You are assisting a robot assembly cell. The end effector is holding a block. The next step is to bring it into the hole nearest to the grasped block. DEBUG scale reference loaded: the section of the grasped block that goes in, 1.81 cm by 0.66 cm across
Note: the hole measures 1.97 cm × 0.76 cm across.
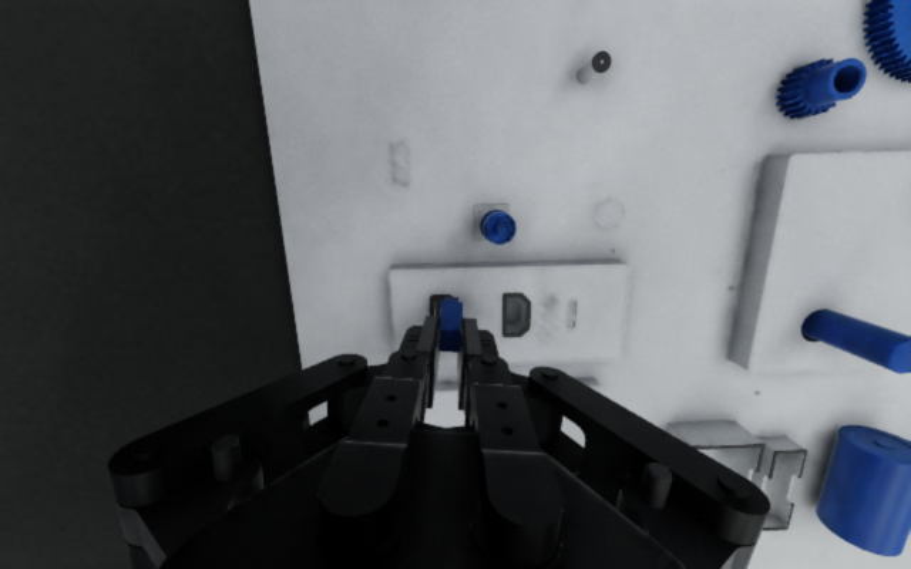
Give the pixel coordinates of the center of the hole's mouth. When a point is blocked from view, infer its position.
(441, 317)

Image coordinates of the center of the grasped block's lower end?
(450, 314)

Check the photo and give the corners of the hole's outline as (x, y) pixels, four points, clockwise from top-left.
(433, 298), (448, 298), (450, 335), (435, 336)

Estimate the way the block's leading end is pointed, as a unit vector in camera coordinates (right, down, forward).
[-0.01, -0.33, 0.94]

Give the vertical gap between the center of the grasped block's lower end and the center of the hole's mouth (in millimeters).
6.2 mm

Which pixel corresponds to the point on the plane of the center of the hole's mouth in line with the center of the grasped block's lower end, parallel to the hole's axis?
(450, 309)

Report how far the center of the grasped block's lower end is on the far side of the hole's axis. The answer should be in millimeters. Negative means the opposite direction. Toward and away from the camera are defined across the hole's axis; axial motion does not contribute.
-4.1

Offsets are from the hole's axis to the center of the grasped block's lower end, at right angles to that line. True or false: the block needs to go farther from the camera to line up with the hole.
True

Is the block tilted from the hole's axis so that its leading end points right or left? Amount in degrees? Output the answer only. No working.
Right, 1°

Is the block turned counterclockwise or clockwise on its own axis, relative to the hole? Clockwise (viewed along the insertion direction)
Clockwise

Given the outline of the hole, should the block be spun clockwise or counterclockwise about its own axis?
Counterclockwise

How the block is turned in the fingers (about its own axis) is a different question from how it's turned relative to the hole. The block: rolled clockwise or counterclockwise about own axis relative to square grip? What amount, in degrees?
Clockwise, 1°

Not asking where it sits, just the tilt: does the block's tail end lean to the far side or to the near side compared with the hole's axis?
Far side

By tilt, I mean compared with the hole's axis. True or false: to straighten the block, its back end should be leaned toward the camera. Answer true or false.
true

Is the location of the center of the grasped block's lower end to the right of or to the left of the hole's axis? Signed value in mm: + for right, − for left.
4.1

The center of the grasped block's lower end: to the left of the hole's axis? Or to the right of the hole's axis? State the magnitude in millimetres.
Right, 4.1 mm

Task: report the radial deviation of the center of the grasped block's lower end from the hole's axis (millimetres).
5.8 mm
